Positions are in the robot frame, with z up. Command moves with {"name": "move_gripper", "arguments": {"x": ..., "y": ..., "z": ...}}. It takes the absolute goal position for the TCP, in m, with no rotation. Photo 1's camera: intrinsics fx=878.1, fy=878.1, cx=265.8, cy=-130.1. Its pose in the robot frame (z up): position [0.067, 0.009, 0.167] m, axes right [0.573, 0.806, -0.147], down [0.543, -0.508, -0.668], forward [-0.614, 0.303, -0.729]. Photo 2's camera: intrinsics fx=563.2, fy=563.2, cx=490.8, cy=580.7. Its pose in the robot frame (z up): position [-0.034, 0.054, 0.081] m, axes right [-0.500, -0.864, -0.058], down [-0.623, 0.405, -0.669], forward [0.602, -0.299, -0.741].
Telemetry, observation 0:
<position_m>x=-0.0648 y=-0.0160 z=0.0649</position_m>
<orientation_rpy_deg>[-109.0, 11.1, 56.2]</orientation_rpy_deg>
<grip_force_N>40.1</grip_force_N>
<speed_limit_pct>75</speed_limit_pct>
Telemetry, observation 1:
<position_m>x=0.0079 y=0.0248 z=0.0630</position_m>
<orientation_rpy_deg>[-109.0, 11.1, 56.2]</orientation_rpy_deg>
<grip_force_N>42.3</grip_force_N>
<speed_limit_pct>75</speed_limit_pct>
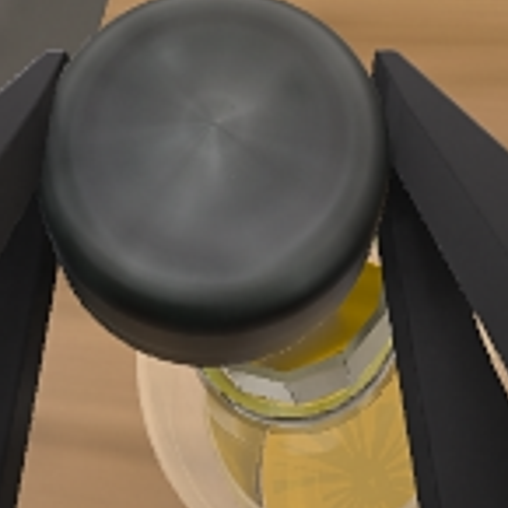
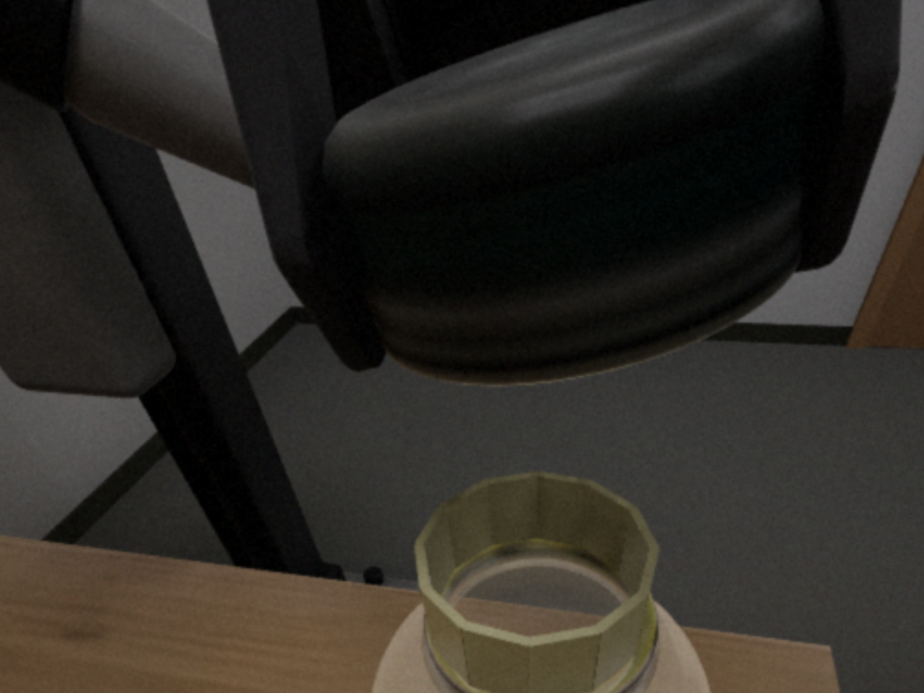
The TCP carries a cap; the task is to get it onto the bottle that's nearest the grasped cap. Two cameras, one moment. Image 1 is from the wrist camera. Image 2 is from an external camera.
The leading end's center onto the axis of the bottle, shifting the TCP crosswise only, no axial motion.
{"name": "move_gripper", "arguments": {"x": 0.0077, "y": 0.0299, "z": 0.0630}}
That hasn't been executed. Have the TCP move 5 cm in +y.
{"name": "move_gripper", "arguments": {"x": 0.0079, "y": 0.0748, "z": 0.0630}}
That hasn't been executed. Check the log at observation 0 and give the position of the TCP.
x=-0.0648 y=-0.0160 z=0.0649
